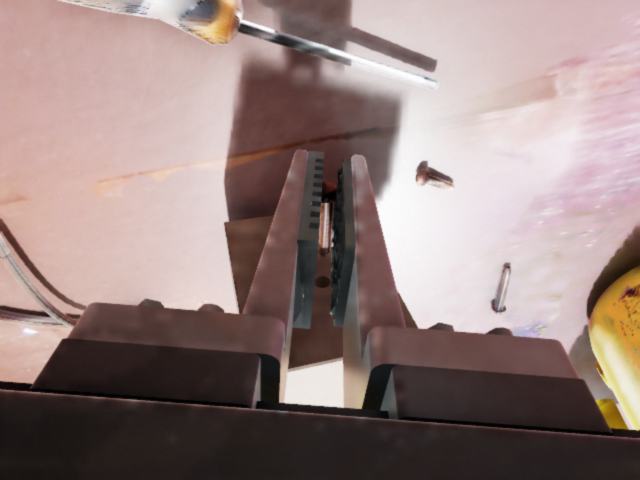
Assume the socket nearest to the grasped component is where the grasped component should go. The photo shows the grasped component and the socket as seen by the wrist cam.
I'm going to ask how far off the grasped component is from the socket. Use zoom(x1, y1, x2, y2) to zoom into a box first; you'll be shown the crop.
zoom(230, 160, 400, 330)
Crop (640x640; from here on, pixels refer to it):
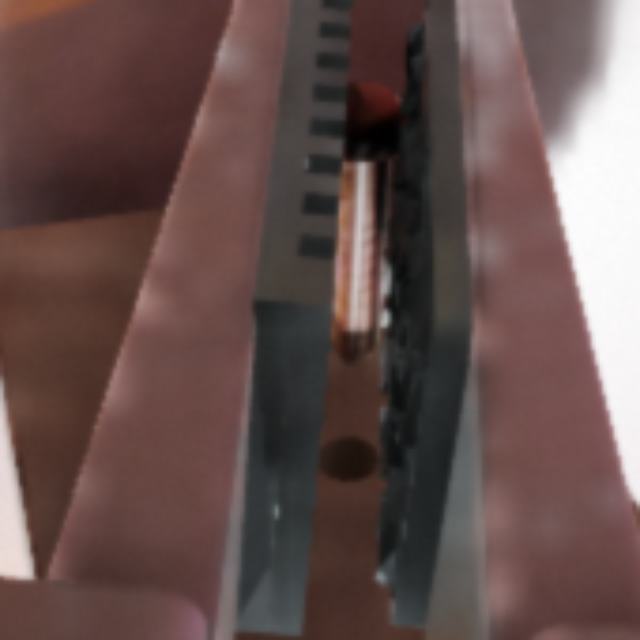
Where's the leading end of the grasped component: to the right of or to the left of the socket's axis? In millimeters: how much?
0 mm
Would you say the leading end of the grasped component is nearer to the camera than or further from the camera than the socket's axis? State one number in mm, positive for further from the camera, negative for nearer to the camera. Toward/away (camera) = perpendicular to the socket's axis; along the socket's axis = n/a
-2
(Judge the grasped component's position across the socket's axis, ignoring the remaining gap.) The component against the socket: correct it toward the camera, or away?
away
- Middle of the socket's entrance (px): [348, 459]
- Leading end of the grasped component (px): [352, 356]
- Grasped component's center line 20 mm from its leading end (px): [360, 149]
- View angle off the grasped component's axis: 47 degrees
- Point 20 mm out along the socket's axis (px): [356, 275]
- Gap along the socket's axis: 13 mm
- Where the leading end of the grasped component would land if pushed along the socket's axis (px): [347, 474]
